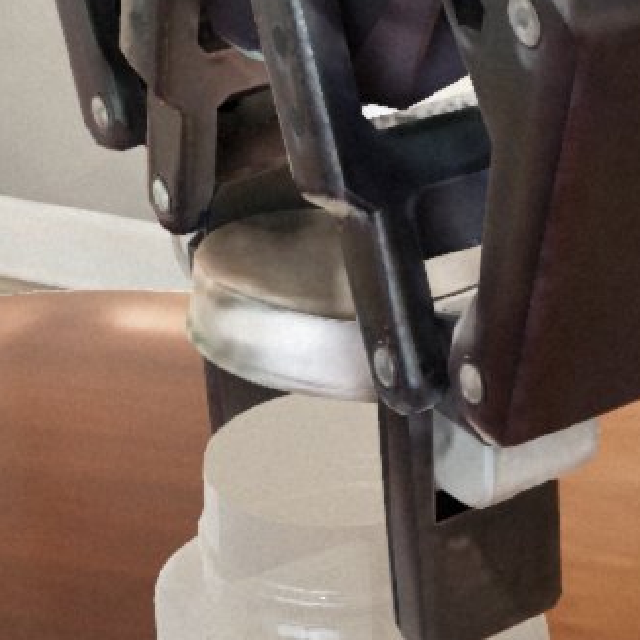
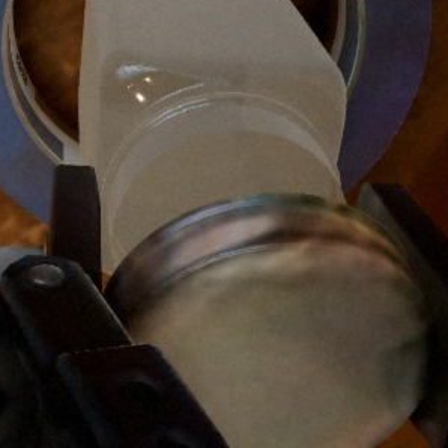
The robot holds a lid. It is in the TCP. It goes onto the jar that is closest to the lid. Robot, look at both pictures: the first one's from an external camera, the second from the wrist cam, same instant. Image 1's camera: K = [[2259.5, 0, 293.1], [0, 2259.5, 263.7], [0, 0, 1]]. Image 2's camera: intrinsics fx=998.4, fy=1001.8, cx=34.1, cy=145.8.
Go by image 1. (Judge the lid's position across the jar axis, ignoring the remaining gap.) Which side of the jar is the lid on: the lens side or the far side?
the far side
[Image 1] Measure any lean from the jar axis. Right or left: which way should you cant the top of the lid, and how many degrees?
Left, 6 degrees
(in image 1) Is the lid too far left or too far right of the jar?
right
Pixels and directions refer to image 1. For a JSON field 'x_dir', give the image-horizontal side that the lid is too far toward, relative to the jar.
right
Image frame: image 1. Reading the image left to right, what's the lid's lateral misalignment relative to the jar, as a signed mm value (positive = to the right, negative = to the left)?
+3 mm
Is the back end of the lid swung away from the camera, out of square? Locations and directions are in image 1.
Yes
